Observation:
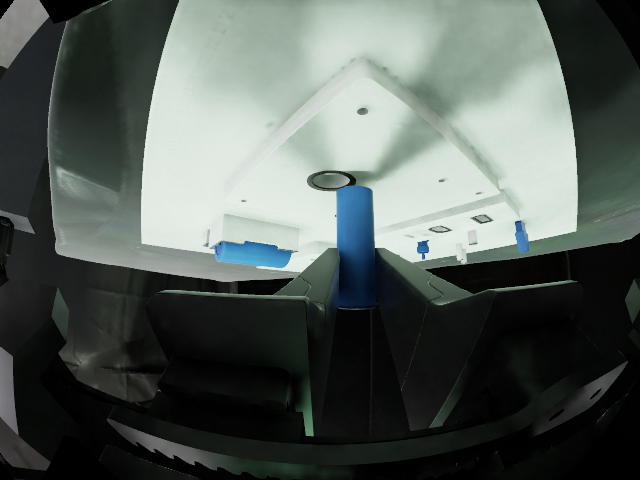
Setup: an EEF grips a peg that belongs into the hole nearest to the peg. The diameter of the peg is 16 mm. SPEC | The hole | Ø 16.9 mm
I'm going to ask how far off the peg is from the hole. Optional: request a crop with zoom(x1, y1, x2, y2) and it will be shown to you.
zoom(250, 150, 450, 350)
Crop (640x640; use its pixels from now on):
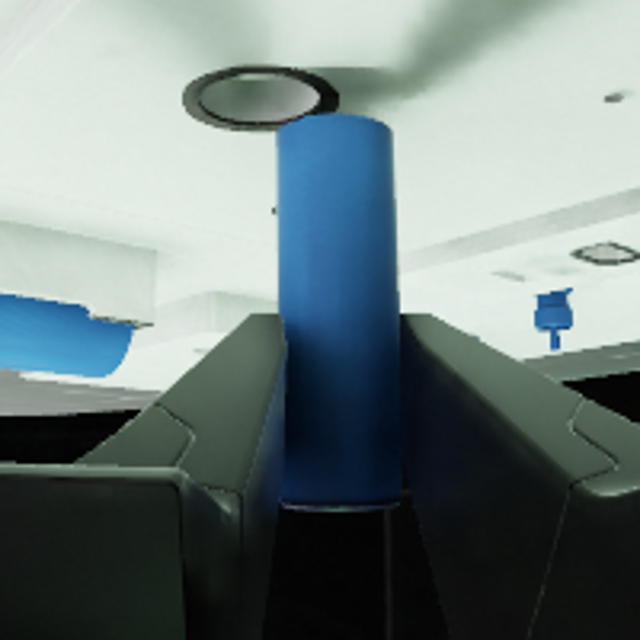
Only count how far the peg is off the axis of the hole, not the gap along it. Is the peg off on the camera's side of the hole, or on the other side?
the camera's side
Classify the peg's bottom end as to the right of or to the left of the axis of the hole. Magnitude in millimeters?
10.3 mm right
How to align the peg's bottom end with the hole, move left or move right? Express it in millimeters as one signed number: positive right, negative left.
-10.3
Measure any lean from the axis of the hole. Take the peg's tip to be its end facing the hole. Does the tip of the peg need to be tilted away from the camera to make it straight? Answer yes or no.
yes
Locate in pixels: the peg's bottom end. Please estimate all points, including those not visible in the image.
[334, 132]
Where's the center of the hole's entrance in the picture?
[258, 101]
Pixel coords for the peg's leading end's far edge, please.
[332, 150]
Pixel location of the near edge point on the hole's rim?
[255, 73]
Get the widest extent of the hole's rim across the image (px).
122
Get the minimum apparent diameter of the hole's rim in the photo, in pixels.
52
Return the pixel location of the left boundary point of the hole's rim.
[198, 104]
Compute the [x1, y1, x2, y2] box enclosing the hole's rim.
[198, 74, 319, 126]
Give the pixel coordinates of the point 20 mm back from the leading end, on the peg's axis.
[338, 278]
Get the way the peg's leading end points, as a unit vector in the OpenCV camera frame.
[0.00, -0.99, 0.15]
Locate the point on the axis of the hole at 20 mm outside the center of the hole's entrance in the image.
[260, 237]
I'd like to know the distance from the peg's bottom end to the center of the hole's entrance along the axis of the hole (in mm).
6.1
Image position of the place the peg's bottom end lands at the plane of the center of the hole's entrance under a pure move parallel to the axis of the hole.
[332, 91]
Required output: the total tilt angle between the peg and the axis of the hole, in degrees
5
